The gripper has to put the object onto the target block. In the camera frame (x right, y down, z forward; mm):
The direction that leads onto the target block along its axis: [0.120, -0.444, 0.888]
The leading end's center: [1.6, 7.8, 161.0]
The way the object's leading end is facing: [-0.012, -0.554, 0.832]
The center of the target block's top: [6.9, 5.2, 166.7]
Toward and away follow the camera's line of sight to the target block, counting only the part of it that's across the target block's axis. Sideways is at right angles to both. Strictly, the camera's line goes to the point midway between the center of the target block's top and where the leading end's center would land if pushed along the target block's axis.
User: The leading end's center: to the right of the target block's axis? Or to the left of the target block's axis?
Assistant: Left
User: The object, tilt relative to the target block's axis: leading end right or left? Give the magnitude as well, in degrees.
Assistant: Left, 9°
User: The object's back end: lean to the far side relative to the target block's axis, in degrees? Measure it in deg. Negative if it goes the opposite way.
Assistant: 6
